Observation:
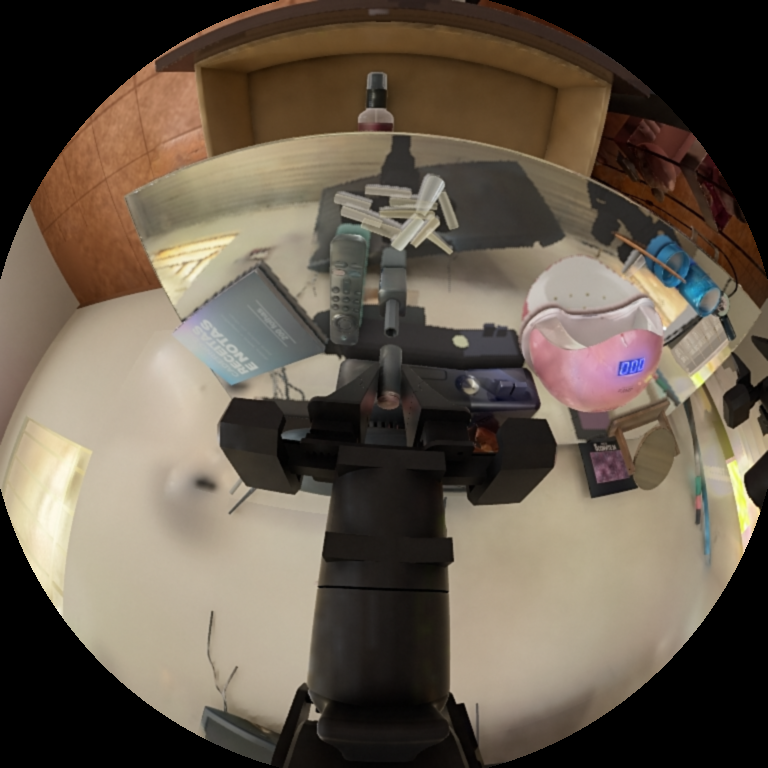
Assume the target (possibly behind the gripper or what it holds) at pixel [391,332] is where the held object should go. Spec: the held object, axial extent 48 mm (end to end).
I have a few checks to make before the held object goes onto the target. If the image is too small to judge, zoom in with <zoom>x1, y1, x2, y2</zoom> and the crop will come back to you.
<zoom>320, 300, 440, 420</zoom>
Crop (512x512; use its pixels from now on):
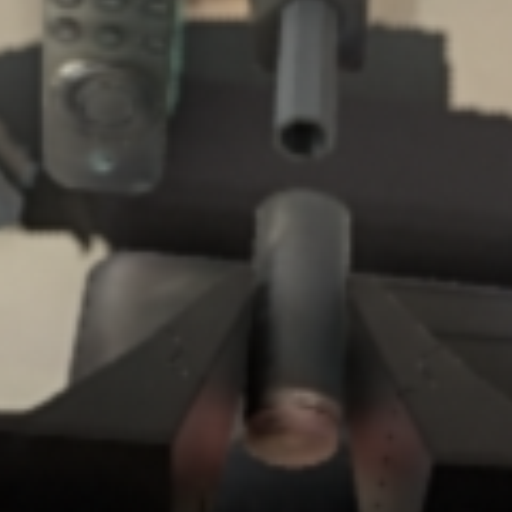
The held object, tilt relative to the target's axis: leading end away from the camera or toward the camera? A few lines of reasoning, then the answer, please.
If it were straight, the held object would be seen about 47° from end-on
It's seen about 54° from end-on
Its rear end leans 54 - 47 = 7° away from the camera, so its leading end points toward the camera
=> Toward
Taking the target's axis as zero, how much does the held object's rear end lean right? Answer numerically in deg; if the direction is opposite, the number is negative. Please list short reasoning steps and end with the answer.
Leading end at (303, 217)
30 mm back along its center line: (295, 358)
If it were straight, that would be at (297, 347)
The difference has a component of 1.8 px left
At about 5.86 px/mm, that's 1.8 / 5.86 = 0.3 mm
Its rear end leans asin(0.3 / 30) = 1° that way, so its leading end points right
=> -1
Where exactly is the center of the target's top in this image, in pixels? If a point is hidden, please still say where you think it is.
(304, 138)
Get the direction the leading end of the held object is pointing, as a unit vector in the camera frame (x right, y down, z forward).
[0.06, -0.87, 0.49]
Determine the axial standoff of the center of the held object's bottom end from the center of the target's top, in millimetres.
23.1 mm
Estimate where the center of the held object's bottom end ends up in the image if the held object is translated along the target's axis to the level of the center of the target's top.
(306, 132)
